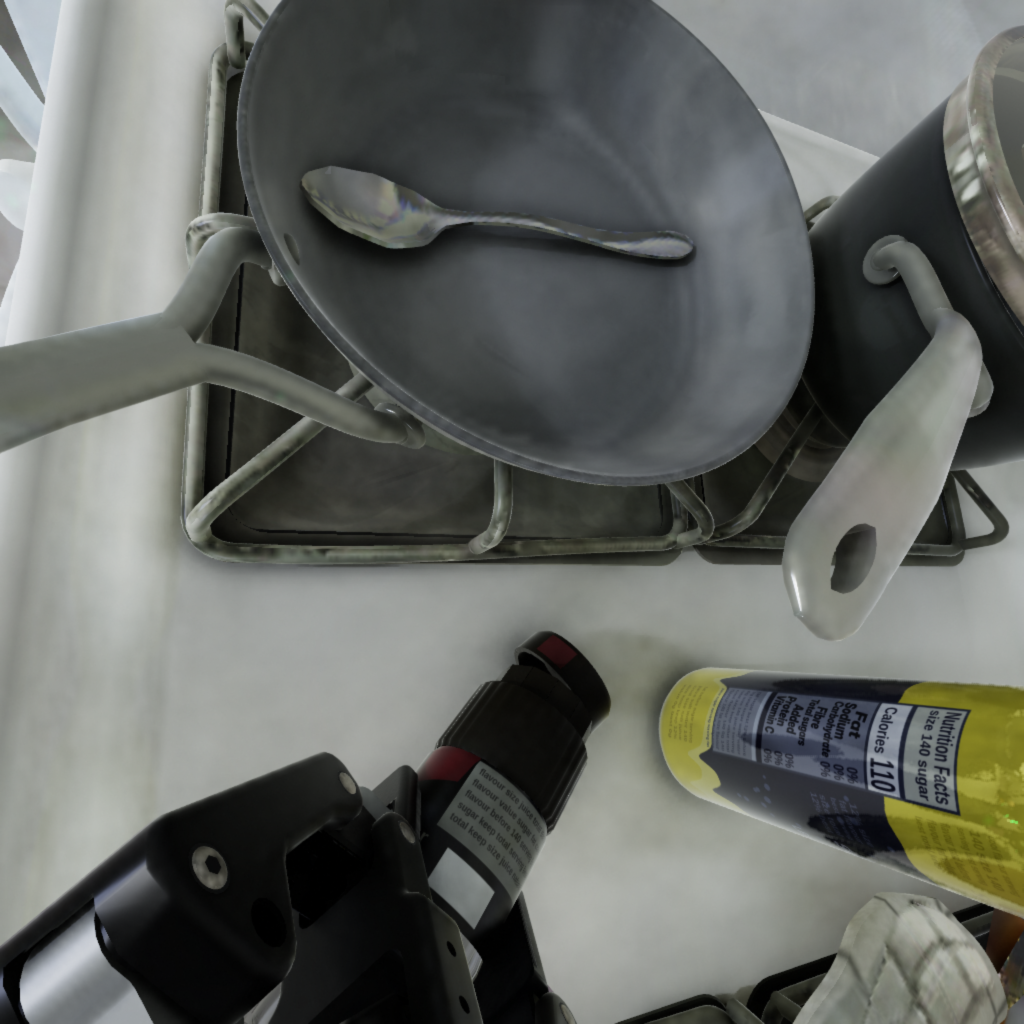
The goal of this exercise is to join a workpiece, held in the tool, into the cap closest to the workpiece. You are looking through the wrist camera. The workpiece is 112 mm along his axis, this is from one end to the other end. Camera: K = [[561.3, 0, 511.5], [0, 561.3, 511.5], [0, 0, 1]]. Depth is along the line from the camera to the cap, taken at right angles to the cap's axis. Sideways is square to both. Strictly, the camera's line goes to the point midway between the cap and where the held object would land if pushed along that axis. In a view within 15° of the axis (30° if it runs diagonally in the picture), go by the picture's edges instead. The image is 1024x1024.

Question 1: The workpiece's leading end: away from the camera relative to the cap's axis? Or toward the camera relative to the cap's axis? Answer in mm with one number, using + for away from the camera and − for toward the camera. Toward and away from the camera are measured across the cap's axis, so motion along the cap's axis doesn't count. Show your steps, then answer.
Leading end at [545, 702], cap at [550, 691]
Gap along the axis ≈ 9.9 mm
Pushed straight in, it lands at [565, 683]
Its miss has a component of 16.4 px toward the camera
Scale that way ≈ 0.84 px/mm
Offset = 16.4 / 0.84 = 19.5 mm
=> -19.5
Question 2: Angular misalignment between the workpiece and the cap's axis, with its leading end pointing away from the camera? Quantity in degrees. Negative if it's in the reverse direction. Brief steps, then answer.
If it were straight, the workpiece would be seen about 74° from end-on
It's seen about 62° from end-on
Its tail end leans 74 - 62 = 12° toward the camera, so its leading end points away from the camera
=> 12
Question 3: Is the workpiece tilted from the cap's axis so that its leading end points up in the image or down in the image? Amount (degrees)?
13° up
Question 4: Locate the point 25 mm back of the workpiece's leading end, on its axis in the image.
[506, 764]
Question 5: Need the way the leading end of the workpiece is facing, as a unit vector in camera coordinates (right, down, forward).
[0.52, -0.55, 0.65]
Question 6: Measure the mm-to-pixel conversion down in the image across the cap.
2.7
